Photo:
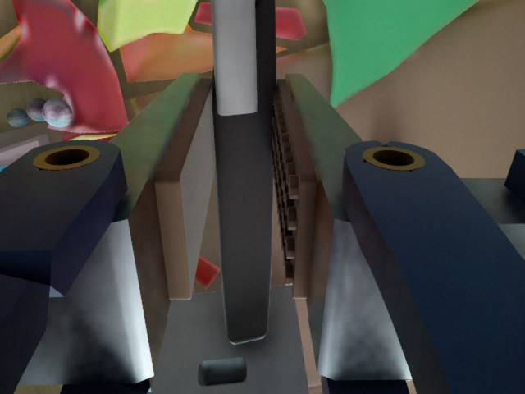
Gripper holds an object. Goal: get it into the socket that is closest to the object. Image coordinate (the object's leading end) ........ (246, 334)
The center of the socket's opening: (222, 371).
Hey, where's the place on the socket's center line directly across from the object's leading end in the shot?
(221, 367)
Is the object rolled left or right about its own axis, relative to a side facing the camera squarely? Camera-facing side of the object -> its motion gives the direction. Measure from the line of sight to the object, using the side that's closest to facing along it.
right
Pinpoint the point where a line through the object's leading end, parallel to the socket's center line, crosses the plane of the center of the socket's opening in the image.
(247, 339)
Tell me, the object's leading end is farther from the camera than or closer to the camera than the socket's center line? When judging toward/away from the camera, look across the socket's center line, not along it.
farther
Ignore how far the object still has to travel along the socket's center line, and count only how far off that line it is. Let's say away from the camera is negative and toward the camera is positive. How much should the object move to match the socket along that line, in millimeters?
+9.9 mm
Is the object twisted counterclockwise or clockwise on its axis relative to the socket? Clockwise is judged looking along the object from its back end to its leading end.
counterclockwise
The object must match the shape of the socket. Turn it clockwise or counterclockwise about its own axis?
clockwise
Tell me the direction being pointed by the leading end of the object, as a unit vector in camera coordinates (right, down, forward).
[-0.02, 0.79, 0.62]
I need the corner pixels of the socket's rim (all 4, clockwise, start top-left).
(198, 361), (246, 356), (246, 381), (197, 386)
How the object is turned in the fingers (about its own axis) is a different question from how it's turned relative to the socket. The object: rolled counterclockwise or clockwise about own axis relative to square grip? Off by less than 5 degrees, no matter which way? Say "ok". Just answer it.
counterclockwise
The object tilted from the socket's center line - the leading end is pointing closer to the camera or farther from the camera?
farther
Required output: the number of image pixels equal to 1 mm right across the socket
2.9
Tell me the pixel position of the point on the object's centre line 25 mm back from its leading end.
(246, 291)
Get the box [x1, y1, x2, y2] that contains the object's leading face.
[227, 324, 265, 345]
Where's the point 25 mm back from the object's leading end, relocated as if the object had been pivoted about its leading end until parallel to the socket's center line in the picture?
(238, 290)
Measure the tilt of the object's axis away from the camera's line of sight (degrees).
33
